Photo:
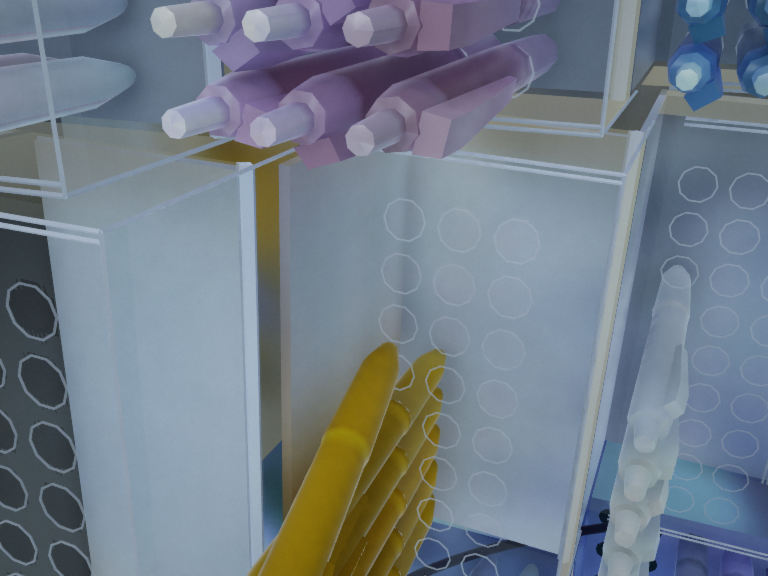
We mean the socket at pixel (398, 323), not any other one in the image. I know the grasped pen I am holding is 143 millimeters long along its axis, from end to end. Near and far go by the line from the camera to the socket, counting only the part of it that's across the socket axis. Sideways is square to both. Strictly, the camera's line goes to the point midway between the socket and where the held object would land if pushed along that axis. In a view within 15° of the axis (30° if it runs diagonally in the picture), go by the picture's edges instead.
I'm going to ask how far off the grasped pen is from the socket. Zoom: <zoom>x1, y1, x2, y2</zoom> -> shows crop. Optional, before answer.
<zoom>320, 250, 470, 400</zoom>
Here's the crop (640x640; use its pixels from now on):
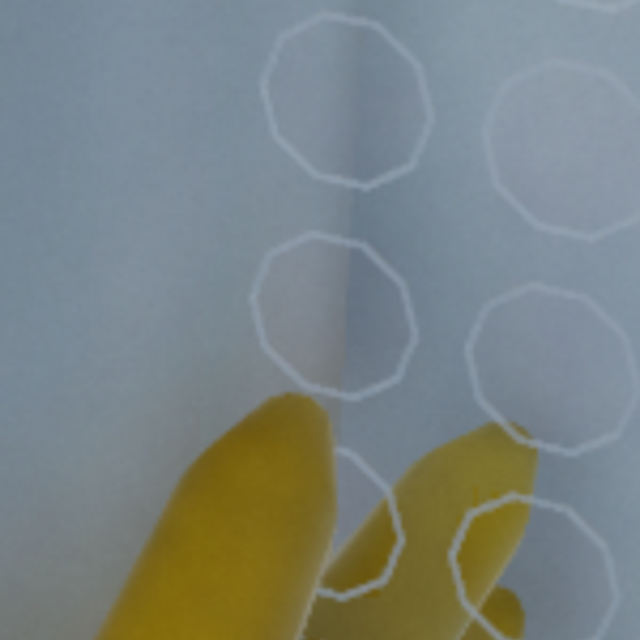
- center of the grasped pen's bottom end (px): [303, 407]
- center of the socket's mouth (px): [333, 314]
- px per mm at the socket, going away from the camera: 12.0
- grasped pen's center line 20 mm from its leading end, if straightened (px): [190, 533]
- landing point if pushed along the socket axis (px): [316, 391]
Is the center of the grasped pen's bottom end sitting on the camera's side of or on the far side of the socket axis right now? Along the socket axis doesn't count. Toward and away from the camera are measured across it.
far side
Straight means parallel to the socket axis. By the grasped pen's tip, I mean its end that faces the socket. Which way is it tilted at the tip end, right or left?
left
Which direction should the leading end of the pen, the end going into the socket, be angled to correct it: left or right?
right
